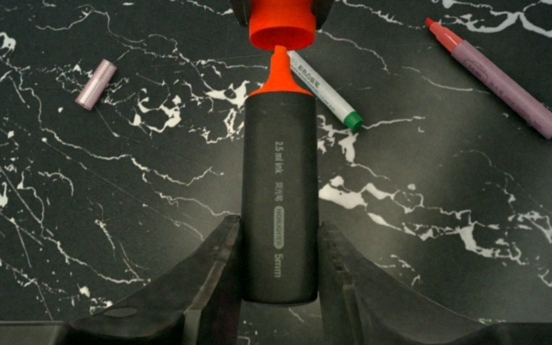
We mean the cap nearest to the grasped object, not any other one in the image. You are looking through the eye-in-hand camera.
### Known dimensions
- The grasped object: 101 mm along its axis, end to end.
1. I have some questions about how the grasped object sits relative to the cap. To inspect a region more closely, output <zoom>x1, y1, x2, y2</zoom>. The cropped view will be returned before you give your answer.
<zoom>240, 0, 360, 120</zoom>
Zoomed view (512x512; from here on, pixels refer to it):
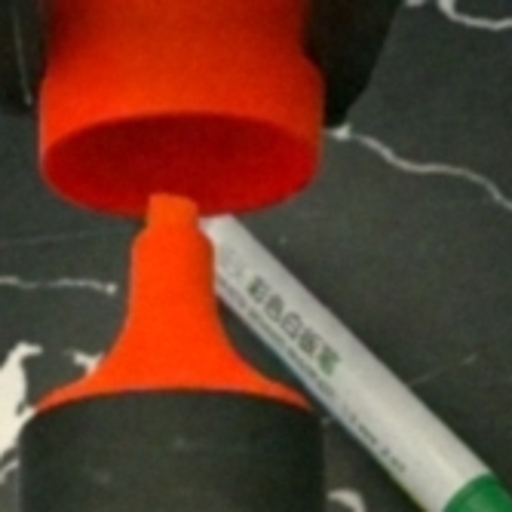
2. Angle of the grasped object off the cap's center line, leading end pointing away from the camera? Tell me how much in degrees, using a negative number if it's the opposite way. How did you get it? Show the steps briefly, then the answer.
If it were straight, the grasped object would be seen about 55° from end-on
It's seen about 51° from end-on
Its rear end leans 55 - 51 = 4° toward the camera, so its leading end points away from the camera
=> 4
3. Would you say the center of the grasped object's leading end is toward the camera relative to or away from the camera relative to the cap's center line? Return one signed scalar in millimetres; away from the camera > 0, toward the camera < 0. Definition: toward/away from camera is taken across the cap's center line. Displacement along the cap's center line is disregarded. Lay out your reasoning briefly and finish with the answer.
Leading end at (173, 193), cap at (179, 167)
Gap along the axis ≈ 2.8 mm
Pushed straight in, it lands at (173, 168)
Its miss has a component of 0.9 px away from the camera
Scale that way ≈ 6.47 px/mm
Offset = 0.9 / 6.47 = 0.1 mm
=> 0.1
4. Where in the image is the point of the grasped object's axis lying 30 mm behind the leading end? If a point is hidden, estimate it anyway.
(171, 466)
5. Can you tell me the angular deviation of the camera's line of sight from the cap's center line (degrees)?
54 degrees
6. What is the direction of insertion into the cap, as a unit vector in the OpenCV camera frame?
[0.03, -0.95, 0.33]
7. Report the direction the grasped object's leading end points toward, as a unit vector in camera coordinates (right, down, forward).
[0.01, -0.92, 0.39]
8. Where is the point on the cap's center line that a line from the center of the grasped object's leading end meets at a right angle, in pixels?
(178, 193)
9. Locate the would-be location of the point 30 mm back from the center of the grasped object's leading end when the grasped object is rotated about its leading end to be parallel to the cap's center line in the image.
(165, 478)
